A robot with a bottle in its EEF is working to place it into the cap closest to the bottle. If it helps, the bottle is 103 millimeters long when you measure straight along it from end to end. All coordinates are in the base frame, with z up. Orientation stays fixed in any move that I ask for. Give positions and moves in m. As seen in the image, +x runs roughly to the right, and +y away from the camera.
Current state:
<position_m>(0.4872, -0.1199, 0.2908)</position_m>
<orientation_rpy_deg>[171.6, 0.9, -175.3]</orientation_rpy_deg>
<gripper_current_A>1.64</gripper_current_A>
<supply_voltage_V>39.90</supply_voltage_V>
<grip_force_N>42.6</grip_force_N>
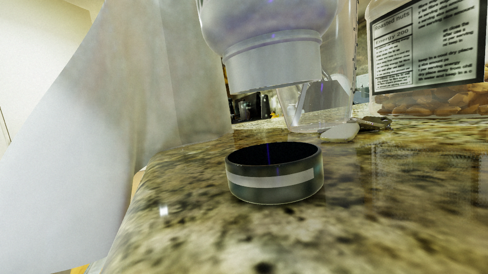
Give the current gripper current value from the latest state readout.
1.64 A
